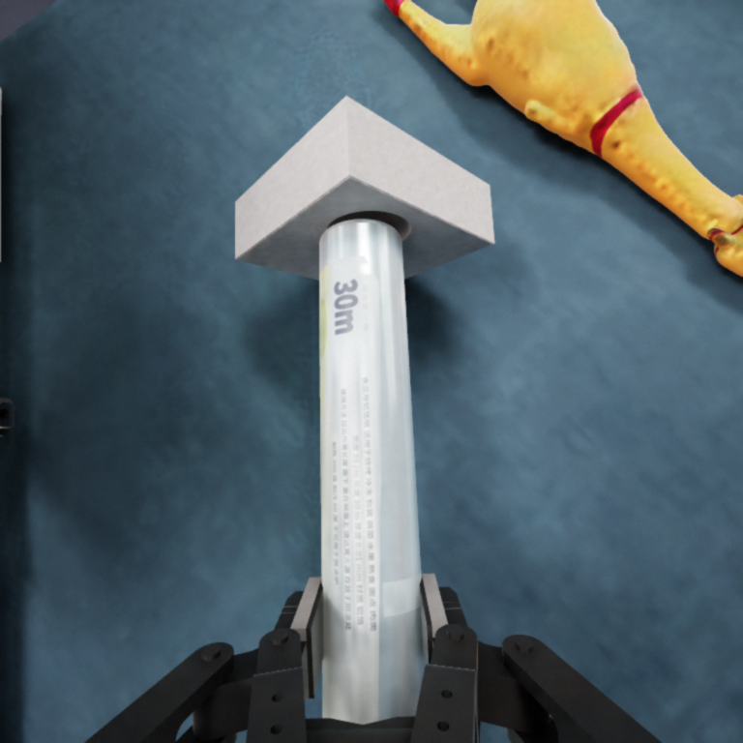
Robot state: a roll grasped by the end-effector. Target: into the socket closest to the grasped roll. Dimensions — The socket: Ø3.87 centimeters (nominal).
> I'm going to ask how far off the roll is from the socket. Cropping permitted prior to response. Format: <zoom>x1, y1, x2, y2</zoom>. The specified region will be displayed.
<zoom>180, 190, 570, 580</zoom>
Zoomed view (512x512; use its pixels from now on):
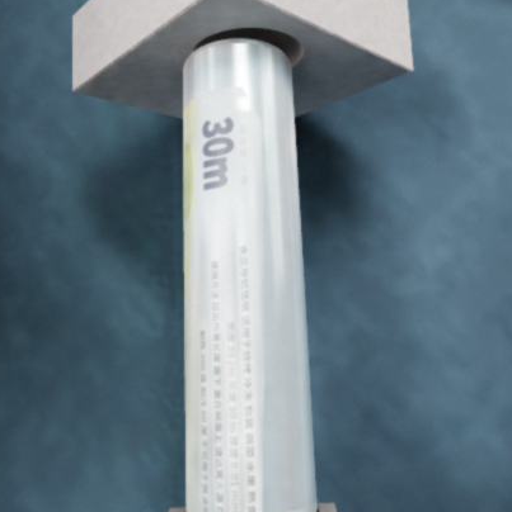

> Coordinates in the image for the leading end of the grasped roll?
(237, 65)

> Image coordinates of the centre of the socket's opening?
(247, 56)

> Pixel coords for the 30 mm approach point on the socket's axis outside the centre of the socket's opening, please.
(250, 139)

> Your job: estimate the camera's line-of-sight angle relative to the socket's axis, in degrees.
64 degrees

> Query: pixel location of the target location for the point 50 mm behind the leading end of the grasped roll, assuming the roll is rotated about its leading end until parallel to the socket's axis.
(242, 204)

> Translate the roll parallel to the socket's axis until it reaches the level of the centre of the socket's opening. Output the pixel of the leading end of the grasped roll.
(237, 61)

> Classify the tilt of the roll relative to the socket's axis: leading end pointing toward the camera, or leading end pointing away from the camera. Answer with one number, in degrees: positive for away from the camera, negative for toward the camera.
5

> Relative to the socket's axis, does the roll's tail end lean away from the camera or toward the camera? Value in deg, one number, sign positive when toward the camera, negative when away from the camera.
5

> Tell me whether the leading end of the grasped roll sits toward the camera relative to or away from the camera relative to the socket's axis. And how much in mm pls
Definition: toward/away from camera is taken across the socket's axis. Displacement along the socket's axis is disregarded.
Away, 3.4 mm

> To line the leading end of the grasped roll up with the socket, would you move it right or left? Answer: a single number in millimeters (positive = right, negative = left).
3.6

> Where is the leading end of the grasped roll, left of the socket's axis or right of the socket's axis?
Left
